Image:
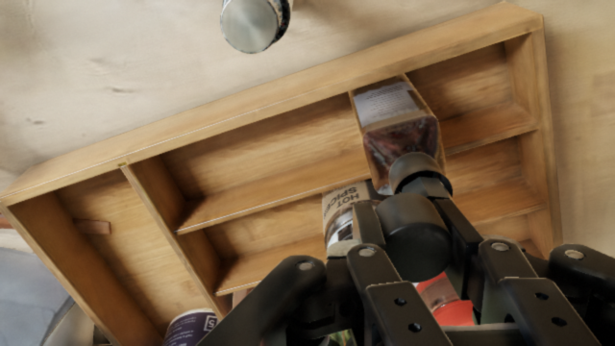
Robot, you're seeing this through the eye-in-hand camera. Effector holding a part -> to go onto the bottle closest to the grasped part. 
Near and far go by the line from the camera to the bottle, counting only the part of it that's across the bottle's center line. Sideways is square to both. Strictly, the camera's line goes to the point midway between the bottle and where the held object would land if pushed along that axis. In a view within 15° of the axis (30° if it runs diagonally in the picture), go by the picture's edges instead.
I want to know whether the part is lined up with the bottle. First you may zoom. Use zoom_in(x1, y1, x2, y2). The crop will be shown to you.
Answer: zoom_in(310, 120, 490, 300)
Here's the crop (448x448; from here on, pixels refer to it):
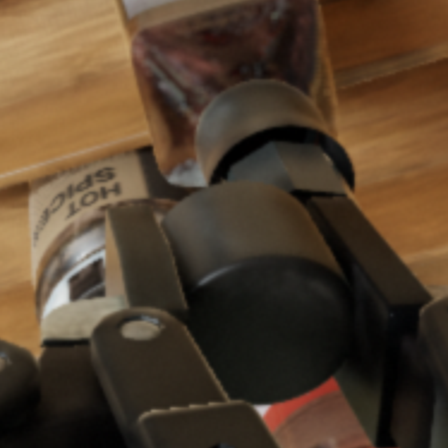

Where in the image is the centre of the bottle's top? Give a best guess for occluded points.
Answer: (304, 244)

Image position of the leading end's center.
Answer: (232, 251)

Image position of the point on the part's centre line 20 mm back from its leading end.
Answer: (263, 335)

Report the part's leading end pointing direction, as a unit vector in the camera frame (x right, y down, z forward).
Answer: [-0.02, -0.49, 0.87]

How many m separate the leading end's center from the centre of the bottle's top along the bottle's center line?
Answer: 0.007 m

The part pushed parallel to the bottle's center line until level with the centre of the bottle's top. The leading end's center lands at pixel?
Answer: (223, 225)

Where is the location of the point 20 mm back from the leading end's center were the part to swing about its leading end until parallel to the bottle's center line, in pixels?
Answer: (261, 334)

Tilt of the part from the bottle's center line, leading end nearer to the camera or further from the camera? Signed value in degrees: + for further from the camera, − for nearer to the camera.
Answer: -0.7

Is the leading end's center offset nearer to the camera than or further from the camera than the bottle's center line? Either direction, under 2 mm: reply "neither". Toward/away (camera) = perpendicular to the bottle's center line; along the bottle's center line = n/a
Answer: nearer

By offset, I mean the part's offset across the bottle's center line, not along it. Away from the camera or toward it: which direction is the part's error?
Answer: Toward the camera.
